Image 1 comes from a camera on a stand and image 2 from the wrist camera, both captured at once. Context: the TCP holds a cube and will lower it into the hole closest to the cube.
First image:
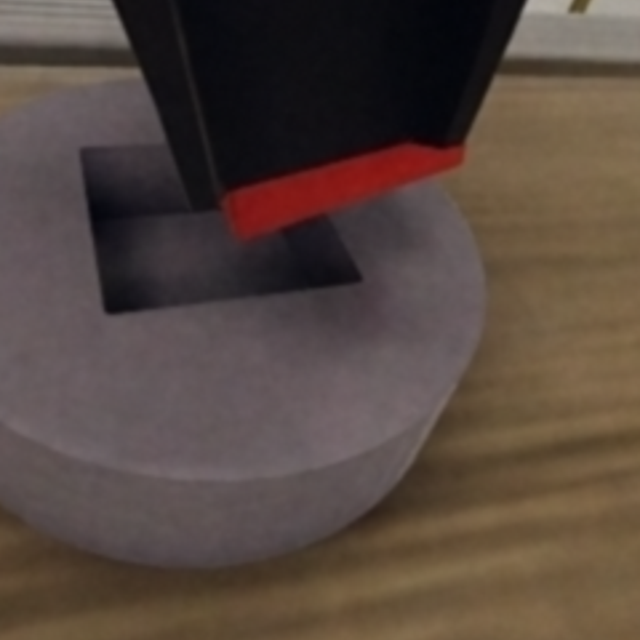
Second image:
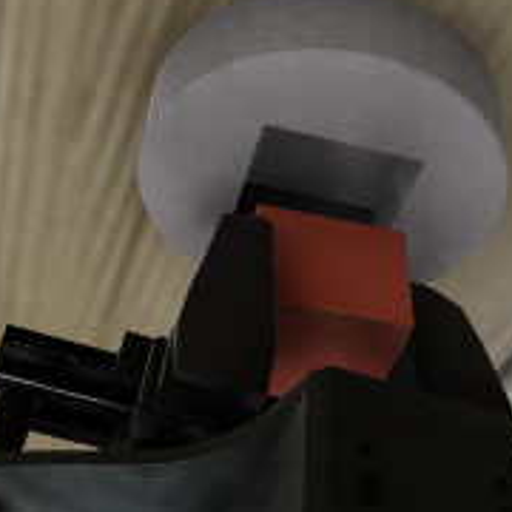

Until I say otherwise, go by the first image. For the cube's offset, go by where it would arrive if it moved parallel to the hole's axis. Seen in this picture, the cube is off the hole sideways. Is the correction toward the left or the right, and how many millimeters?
Toward the left, 10.2 mm

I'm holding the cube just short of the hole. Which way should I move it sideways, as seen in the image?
Left.

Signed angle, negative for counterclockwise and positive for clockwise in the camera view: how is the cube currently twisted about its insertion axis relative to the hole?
-4°

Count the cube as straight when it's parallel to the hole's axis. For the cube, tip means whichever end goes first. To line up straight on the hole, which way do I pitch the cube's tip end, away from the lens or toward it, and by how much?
Toward the lens, 9°

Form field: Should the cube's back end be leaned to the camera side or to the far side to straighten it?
The back end should be leaned 9° to the far side.

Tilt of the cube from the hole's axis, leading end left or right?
Right

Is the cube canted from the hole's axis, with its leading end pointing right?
Yes

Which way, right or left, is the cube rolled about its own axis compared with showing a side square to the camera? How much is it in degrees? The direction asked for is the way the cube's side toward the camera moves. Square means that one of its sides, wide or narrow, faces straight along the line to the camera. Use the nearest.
Right, 22 deg

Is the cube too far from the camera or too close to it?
Too far from the camera, by 7.1 mm.

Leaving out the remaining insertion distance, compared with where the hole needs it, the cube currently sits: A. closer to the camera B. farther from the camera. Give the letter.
B
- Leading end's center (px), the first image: (304, 131)
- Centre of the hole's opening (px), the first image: (211, 209)
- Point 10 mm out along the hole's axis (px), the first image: (219, 146)
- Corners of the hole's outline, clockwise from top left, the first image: (78, 147), (283, 138), (365, 282), (104, 315)
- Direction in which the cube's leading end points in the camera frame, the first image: [0.08, 0.69, 0.72]
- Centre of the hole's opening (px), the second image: (323, 196)
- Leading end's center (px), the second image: (316, 274)
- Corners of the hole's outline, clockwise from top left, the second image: (264, 123), (425, 162), (373, 258), (228, 227)
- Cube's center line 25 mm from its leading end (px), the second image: (313, 359)
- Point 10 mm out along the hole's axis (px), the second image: (320, 235)
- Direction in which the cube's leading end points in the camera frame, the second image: [0.02, -0.56, 0.83]
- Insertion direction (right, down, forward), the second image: [0.04, -0.75, 0.66]
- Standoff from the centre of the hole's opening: 9.9 mm
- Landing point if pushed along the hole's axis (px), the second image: (318, 236)
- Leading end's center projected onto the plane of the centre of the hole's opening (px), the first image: (291, 191)

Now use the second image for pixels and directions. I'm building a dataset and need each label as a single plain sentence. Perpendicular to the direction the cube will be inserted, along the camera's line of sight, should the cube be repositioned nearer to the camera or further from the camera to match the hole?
It should be repositioned nearer to the camera.

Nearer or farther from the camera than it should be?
farther
